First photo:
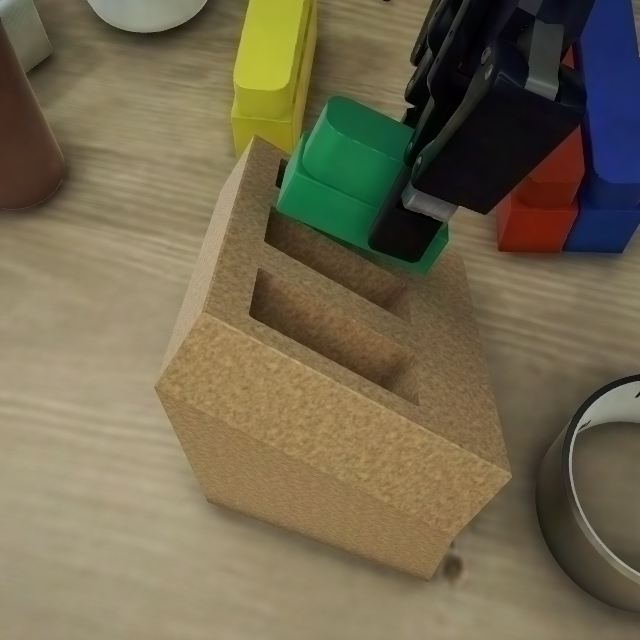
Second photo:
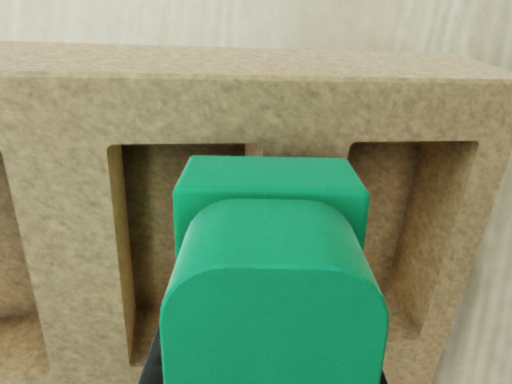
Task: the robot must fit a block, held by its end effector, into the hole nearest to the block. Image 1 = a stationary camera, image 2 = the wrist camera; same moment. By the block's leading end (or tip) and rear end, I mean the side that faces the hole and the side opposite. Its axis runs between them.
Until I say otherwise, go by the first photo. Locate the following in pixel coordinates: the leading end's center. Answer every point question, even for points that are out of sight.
(354, 220)
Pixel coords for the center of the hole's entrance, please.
(340, 263)
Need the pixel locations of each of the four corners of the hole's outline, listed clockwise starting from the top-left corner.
(271, 205), (407, 283), (411, 324), (263, 241)
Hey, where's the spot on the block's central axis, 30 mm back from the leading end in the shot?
(390, 160)
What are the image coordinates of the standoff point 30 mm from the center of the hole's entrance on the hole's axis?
(383, 201)
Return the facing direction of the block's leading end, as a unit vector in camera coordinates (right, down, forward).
[-0.41, 0.66, 0.63]
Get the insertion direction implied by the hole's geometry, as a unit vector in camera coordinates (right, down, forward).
[-0.52, 0.72, 0.45]
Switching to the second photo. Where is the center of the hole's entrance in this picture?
(189, 267)
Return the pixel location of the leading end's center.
(264, 292)
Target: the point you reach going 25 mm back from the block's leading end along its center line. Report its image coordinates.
(265, 378)
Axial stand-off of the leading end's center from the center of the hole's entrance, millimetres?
12.0 mm
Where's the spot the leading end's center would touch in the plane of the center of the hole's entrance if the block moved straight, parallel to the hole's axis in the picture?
(255, 260)
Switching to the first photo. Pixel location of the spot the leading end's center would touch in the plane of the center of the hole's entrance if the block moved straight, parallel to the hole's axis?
(338, 243)
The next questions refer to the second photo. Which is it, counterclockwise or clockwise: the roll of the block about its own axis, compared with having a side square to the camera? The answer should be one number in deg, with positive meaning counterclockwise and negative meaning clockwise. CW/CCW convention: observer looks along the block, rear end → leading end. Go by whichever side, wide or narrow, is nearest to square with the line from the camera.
-2.4
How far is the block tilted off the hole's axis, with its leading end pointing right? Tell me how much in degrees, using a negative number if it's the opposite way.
9.4
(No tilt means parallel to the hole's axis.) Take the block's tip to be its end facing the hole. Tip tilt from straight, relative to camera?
7.7° away from the camera.
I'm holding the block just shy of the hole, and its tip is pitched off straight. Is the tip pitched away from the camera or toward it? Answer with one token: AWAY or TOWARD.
AWAY
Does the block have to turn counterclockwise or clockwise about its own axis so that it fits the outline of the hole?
Clockwise
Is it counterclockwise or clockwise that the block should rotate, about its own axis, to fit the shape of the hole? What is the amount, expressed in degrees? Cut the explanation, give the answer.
Clockwise, 1.5°
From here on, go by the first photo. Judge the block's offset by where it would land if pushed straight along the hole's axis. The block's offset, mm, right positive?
-5.0 mm
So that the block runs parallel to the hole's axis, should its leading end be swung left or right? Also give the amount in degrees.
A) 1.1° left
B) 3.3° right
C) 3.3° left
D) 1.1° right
C
